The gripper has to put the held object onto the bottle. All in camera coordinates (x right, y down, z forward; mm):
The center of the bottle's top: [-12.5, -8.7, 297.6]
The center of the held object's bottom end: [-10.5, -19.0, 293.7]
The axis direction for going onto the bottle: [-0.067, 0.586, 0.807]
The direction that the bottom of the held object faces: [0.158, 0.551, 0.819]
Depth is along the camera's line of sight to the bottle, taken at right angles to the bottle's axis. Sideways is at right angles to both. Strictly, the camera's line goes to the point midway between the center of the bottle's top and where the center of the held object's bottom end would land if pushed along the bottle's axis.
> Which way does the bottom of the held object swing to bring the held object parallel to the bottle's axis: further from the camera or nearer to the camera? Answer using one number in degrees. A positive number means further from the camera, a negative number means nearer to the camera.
-2

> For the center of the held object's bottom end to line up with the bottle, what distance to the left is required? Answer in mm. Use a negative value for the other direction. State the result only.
1.3

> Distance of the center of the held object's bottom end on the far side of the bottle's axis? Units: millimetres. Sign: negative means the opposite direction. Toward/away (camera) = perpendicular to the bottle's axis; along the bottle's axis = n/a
6.0

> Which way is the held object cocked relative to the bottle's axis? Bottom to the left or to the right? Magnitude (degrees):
right, 13 deg
